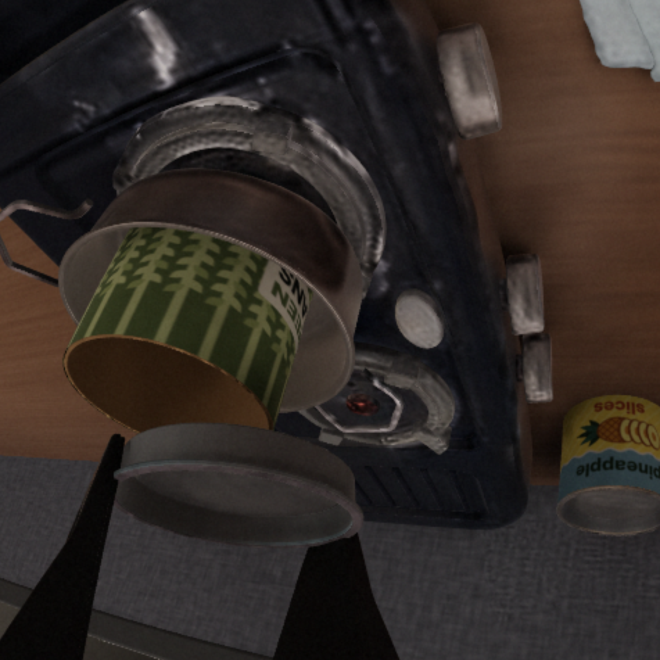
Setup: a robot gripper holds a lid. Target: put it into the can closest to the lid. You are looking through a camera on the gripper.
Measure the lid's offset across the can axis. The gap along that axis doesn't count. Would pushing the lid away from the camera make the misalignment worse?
No
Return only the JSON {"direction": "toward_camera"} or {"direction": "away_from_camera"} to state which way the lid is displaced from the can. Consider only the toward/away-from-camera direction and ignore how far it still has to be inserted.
{"direction": "toward_camera"}
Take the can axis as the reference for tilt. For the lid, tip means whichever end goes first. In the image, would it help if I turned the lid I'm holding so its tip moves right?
Yes
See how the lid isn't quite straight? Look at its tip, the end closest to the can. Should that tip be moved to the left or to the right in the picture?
Right
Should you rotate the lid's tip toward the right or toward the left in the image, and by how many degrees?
Toward the right, 9°
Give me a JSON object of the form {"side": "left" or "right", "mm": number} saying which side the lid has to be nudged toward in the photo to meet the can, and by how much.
{"side": "left", "mm": 24.5}
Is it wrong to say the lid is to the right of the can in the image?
No
